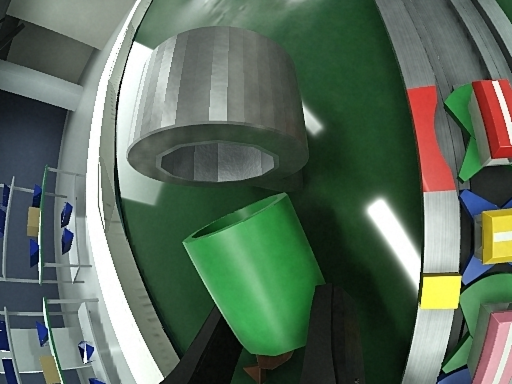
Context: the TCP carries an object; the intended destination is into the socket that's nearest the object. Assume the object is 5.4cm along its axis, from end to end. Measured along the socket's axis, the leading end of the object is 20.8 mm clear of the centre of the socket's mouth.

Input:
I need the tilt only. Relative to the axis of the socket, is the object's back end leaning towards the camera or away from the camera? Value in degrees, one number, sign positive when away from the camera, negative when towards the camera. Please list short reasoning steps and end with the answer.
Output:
If it were straight, the object would be seen about 83° from end-on
It's seen about 96° from end-on
Its back end leans 96 - 83 = 13° away from the camera, so its leading end points towards the camera
So: 13
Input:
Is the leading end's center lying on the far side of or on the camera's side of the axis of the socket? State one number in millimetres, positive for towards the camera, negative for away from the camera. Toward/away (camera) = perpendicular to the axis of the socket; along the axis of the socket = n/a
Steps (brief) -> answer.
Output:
Leading end at (234, 216), socket at (217, 166)
Gap along the axis ≈ 20.8 mm
Pushed straight in, it lands at (233, 167)
Its miss has a component of 1.4 px away from the camera
Scale that way ≈ 0.75 px/mm
Offset = 1.4 / 0.75 = 1.9 mm
So: -1.9
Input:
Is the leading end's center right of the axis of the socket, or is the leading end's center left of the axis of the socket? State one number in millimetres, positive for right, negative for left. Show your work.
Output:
Leading end at (234, 216), socket at (217, 166)
Gap along the axis ≈ 20.8 mm
Pushed straight in, it lands at (233, 167)
Its miss has a component of 16.0 px right
Scale that way ≈ 2.37 px/mm
Offset = 16.0 / 2.37 = 6.8 mm
So: 6.8
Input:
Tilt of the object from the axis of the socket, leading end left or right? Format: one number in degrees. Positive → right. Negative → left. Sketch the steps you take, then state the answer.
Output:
Leading end at (234, 216)
50 mm back along its center line: (282, 313)
If it were straight, that would be at (239, 335)
The difference has a component of 46.9 px right
At about 2.3 px/mm, that's 46.9 / 2.3 = 20.4 mm
Its back end leans asin(20.4 / 50) = 24° that way, so its leading end points left
So: -24
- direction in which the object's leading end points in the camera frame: [-0.42, -0.91, -0.05]
